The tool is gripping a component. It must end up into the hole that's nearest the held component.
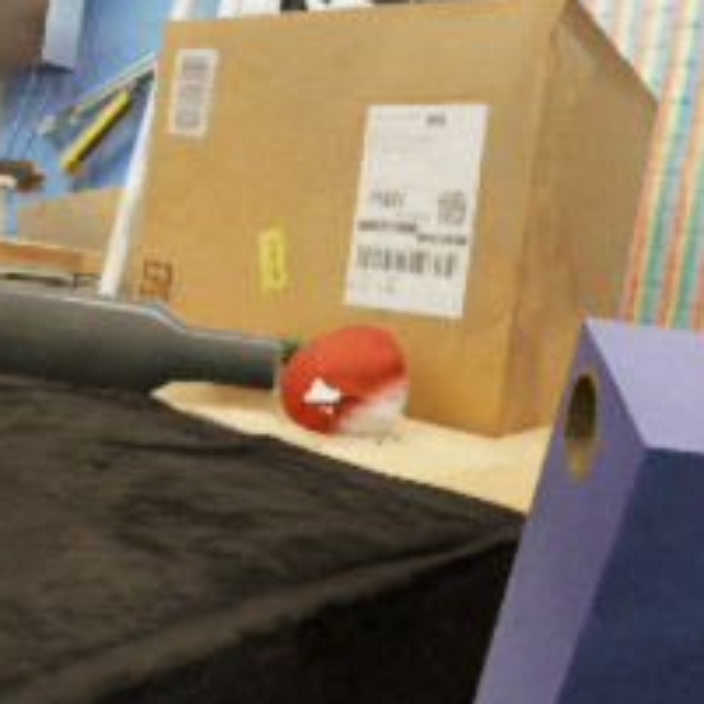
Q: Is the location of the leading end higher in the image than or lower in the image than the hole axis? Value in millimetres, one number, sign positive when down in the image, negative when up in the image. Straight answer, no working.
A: -2.0
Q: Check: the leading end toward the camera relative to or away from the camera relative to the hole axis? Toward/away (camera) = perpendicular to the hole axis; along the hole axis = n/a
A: toward
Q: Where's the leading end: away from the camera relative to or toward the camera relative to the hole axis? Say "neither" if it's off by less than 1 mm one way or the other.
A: toward
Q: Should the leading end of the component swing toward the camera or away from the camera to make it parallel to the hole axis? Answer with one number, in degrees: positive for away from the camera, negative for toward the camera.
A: 1
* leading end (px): (278, 364)
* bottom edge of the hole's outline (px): (574, 468)
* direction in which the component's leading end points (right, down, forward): [0.99, 0.14, 0.06]
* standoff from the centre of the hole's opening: 36.4 mm
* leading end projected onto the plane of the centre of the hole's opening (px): (604, 407)
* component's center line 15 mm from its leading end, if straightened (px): (137, 345)
